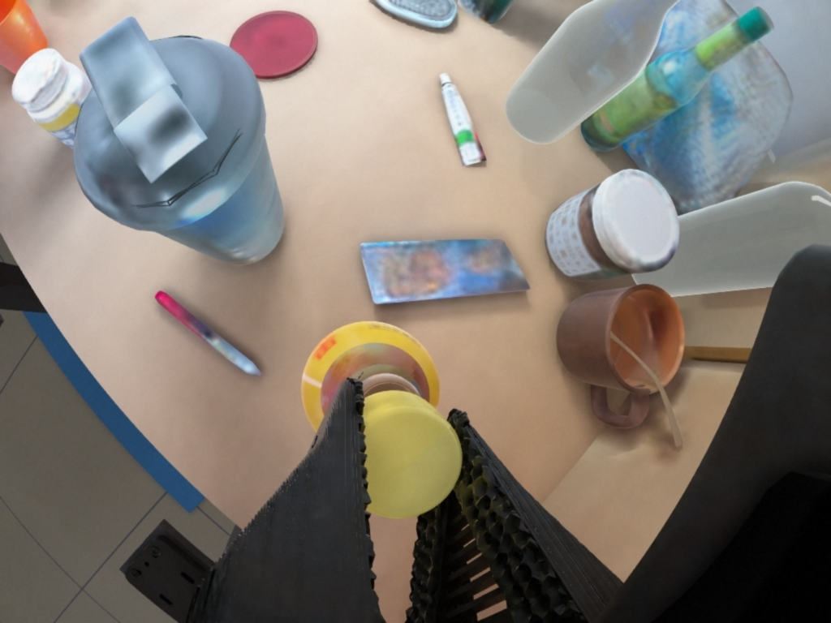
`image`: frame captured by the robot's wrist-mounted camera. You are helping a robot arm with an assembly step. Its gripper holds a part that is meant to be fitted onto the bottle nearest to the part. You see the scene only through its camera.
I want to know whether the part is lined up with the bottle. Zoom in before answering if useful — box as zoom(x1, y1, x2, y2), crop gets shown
zoom(290, 330, 490, 530)
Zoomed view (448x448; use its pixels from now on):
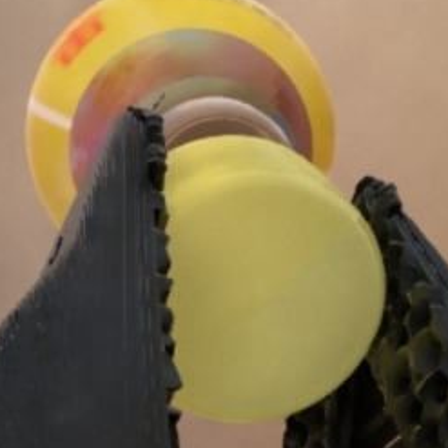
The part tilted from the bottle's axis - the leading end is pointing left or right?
Left
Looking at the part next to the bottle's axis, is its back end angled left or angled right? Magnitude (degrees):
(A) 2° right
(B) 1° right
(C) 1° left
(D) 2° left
A
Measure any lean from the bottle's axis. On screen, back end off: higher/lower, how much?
Lower, 4°
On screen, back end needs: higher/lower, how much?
Higher, 4°
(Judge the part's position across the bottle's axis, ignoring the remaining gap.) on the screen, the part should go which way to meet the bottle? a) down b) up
b
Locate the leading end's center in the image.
[227, 256]
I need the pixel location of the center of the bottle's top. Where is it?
[220, 187]
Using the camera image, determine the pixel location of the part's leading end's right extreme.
[347, 248]
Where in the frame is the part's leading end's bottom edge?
[227, 368]
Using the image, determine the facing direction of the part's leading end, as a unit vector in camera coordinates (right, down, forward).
[-0.24, -0.02, 0.97]
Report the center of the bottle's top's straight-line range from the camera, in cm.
15.1 cm
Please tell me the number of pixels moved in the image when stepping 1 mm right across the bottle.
6.3
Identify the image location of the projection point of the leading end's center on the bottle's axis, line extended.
[261, 240]
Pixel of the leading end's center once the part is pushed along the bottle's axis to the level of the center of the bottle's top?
[194, 199]
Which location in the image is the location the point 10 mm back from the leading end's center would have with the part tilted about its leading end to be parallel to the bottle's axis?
[241, 278]
